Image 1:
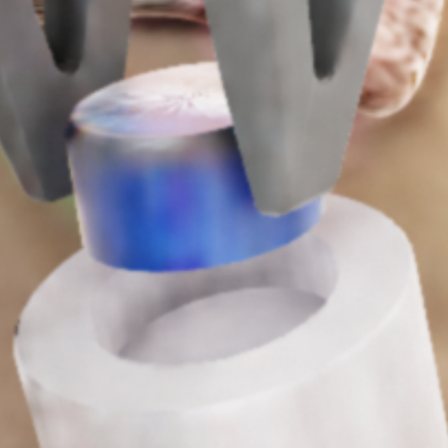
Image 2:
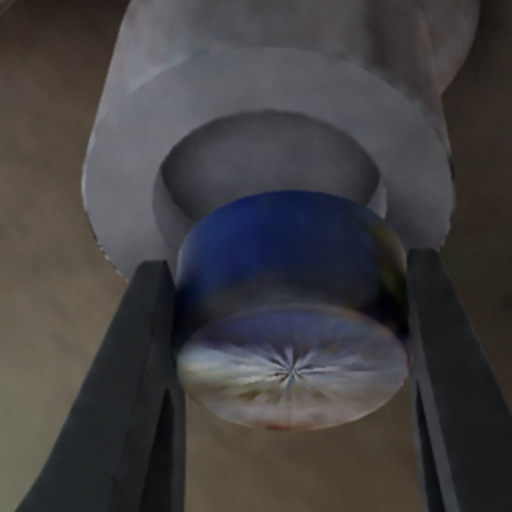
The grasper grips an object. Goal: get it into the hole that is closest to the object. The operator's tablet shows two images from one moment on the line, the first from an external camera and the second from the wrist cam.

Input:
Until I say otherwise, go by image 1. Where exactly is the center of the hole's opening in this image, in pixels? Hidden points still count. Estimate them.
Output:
(213, 290)
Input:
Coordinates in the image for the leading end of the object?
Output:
(204, 221)
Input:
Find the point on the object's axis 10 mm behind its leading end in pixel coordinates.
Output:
(193, 145)
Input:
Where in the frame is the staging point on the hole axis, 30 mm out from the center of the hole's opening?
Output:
(160, 69)
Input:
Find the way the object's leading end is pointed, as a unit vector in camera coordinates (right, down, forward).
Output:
[0.12, 0.96, 0.26]
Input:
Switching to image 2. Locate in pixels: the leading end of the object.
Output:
(291, 269)
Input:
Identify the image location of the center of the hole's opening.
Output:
(269, 208)
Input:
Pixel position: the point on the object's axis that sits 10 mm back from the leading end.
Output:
(292, 330)
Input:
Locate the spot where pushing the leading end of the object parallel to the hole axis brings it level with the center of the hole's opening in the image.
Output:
(292, 238)
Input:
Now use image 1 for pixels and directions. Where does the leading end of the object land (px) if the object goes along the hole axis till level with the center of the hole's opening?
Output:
(215, 265)
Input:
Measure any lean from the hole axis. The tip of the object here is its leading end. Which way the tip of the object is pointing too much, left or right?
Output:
It points too much to the left.
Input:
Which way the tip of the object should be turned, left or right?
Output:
It should be turned to the right.
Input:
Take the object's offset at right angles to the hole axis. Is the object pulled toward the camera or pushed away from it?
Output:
pushed
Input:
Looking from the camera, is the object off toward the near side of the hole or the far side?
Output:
Far side
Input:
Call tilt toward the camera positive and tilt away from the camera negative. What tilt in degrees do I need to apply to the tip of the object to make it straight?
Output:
-7°
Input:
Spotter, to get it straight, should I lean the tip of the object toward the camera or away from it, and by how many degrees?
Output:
Away from the camera, 7°
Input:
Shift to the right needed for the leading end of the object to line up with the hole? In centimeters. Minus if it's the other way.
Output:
-0.09
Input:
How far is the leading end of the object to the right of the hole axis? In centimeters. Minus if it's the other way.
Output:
0.09
